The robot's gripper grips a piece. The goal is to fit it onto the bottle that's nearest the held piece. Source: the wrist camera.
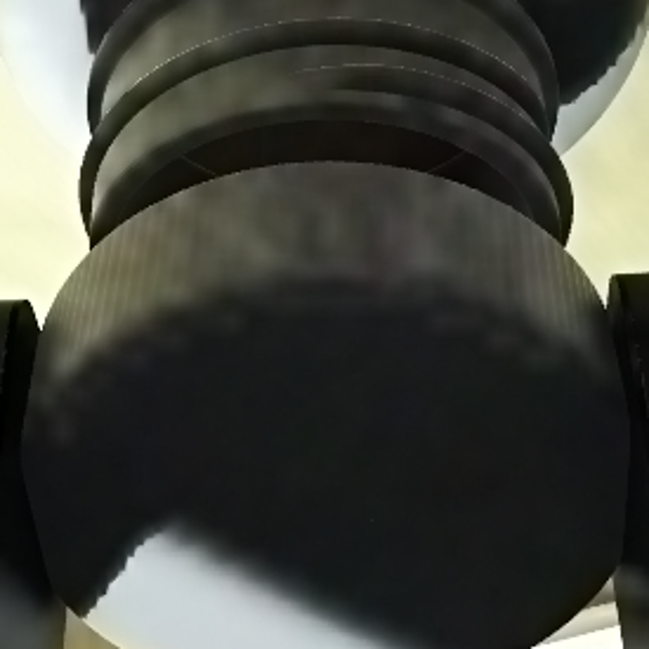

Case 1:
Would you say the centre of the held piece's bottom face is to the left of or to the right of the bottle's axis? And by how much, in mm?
0.1 mm left
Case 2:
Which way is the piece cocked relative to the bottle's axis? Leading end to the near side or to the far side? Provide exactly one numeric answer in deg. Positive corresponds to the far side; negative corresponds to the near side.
13
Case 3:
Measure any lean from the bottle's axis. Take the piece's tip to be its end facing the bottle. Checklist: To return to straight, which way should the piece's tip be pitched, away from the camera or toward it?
The tip should be pitched 13° toward the camera.
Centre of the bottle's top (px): (325, 262)
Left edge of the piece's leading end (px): (35, 399)
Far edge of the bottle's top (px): (327, 391)
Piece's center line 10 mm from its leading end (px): (329, 503)
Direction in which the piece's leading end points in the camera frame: [-0.01, -0.59, 0.81]
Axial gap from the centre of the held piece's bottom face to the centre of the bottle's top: 11.6 mm
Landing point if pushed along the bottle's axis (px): (324, 260)
